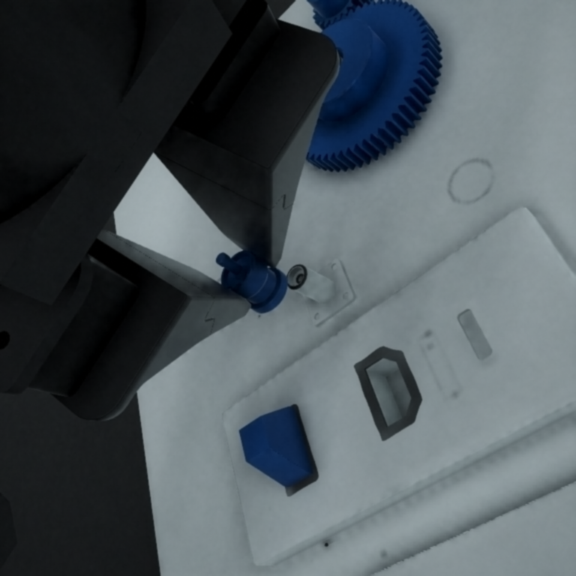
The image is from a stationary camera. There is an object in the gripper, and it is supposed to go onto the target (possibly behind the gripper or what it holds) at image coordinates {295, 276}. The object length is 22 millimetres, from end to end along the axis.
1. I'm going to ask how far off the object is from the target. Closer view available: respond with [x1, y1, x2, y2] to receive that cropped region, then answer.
[200, 240, 340, 380]
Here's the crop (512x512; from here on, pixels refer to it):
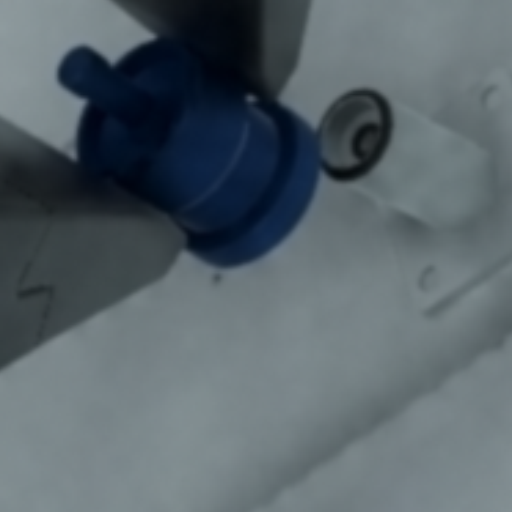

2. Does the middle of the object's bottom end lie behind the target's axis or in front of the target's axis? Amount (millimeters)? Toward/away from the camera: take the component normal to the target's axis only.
1 mm behind

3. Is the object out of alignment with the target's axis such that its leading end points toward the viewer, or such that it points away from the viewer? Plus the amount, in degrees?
4.0° toward

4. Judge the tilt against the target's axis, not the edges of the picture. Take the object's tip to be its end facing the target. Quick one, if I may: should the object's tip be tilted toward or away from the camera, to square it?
Away

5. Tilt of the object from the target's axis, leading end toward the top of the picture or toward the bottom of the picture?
down
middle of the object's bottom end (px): [256, 192]
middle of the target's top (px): [350, 132]
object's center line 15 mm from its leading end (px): [136, 107]
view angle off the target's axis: 45.8°
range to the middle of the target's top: 19.3 cm
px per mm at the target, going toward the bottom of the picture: 11.7
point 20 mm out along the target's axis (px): [188, 51]
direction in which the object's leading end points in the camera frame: [0.62, 0.46, 0.64]
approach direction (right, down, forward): [0.65, 0.31, 0.69]
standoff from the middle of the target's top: 6 mm
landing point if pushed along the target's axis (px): [300, 212]
